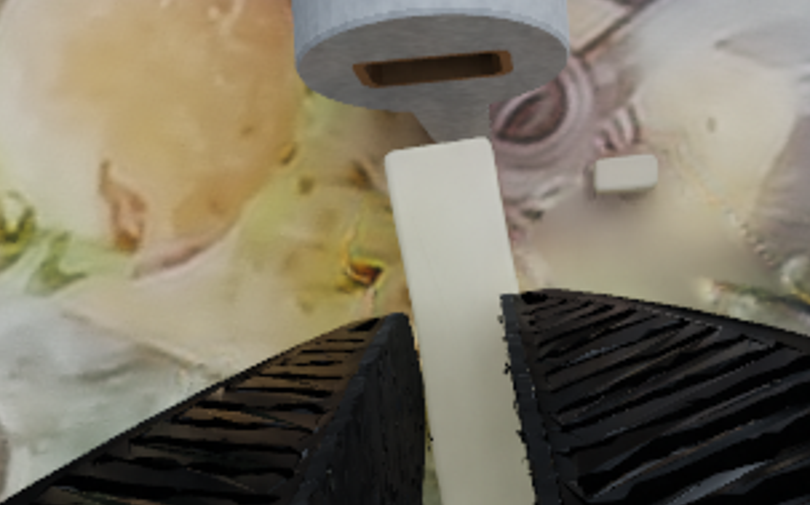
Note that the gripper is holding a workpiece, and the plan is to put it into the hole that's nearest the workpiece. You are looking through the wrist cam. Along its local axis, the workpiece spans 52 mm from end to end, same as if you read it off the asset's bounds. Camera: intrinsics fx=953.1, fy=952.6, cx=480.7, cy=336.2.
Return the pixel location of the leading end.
(436, 145)
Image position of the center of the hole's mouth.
(434, 69)
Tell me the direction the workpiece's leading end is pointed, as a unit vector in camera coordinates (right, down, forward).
[-0.17, -0.99, 0.04]
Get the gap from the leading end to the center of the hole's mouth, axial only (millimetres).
9.0 mm
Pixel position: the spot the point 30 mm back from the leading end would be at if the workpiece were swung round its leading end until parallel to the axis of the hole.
(455, 427)
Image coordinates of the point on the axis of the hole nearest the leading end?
(439, 150)
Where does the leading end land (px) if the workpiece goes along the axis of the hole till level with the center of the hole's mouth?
(431, 63)
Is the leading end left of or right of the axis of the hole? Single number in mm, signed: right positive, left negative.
-0.2
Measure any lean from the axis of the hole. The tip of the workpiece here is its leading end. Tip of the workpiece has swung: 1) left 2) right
1
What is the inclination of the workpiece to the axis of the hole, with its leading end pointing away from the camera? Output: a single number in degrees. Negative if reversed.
-2
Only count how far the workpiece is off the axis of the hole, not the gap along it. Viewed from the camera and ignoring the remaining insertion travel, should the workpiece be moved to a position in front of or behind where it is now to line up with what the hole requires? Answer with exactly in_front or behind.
behind
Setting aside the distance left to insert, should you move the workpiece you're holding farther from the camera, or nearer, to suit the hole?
Farther
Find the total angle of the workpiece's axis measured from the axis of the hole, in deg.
6 deg
